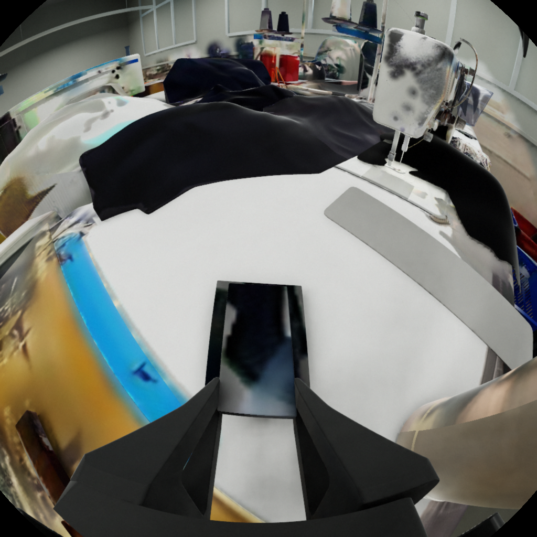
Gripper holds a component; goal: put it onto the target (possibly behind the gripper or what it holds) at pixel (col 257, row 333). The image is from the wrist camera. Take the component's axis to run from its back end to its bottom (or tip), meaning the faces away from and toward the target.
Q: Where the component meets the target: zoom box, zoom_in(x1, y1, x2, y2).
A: zoom_in(120, 207, 450, 537)
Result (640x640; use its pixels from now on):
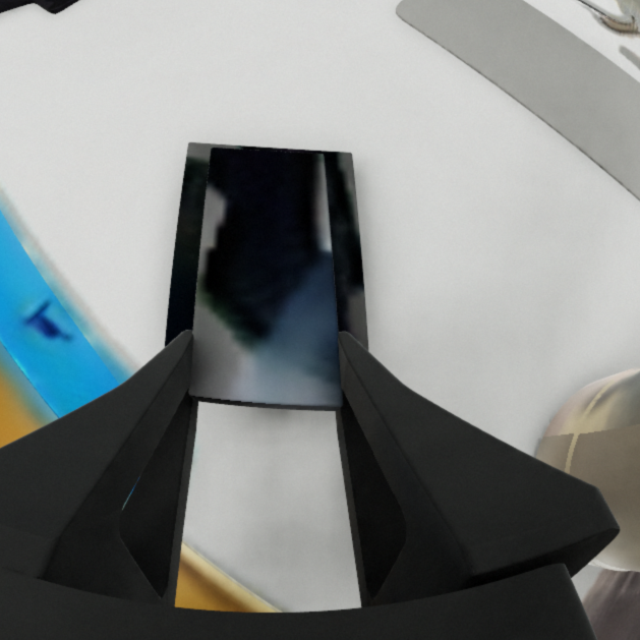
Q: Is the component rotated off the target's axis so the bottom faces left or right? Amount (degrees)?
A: left, 1°
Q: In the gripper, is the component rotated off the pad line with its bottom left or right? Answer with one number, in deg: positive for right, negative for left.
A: 0
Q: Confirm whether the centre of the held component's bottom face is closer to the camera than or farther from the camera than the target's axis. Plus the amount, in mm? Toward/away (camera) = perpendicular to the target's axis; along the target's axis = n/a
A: closer, 15.1 mm
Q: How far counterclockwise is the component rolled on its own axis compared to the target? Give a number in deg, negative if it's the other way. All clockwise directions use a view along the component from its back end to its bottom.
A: 1
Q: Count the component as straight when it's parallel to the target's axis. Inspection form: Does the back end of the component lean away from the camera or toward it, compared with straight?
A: The back end leans 6° away from the camera.
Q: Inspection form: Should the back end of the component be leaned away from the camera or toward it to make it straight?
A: The back end should be leaned 6° toward the camera.
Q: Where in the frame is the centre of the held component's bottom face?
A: (266, 273)
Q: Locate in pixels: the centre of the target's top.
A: (266, 245)
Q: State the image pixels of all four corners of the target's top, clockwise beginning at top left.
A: (188, 142), (353, 144), (368, 367), (159, 362)
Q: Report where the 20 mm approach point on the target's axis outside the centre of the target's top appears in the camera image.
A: (264, 216)
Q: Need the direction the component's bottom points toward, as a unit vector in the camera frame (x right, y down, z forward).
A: [-0.03, 0.70, 0.72]
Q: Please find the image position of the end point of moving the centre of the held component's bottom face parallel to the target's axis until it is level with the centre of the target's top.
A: (267, 291)
